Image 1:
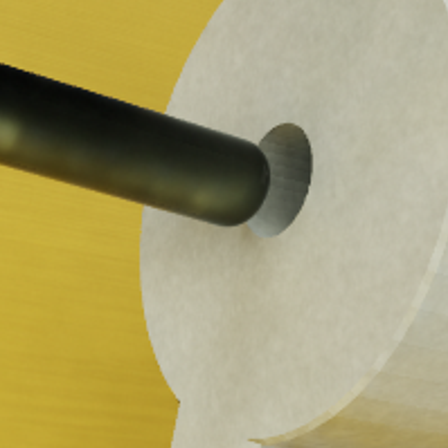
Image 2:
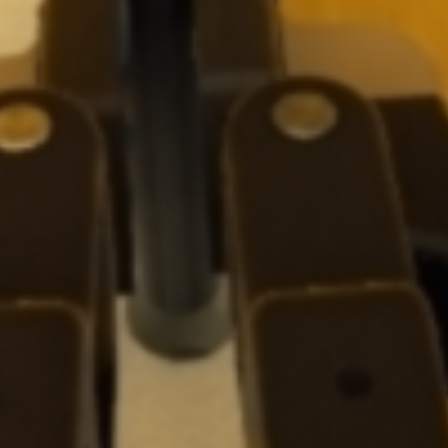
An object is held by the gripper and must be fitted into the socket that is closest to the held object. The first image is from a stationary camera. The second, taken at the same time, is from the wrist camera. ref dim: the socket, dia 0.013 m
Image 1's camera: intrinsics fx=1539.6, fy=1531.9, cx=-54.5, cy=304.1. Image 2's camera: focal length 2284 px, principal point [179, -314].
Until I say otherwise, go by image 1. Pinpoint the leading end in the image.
[253, 189]

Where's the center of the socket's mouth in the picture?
[276, 180]

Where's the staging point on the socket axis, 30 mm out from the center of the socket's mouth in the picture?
[35, 123]

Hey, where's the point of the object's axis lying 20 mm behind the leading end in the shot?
[101, 144]

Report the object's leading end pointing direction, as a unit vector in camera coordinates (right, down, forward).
[0.88, 0.20, 0.43]

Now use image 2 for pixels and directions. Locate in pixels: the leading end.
[181, 286]

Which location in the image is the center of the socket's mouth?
[183, 310]

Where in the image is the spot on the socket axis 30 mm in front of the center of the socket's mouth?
[178, 142]

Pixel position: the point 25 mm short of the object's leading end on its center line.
[172, 159]

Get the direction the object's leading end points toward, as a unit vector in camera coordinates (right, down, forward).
[0.04, 0.71, 0.70]

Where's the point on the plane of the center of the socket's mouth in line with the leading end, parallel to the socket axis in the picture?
[181, 297]

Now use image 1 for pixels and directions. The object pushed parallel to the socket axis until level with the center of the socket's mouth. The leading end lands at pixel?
[269, 192]

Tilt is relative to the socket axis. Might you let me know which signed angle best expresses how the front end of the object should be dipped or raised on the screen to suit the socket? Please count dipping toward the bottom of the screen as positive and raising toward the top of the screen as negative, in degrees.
-3°

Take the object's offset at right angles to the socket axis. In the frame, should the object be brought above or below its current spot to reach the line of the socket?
Above

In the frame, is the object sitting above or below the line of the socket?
Below

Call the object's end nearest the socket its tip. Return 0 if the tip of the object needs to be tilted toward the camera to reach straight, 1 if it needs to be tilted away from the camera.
0

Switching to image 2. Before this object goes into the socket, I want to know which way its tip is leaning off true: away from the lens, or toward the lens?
Away from the lens

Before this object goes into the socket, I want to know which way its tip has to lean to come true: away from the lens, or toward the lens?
Toward the lens
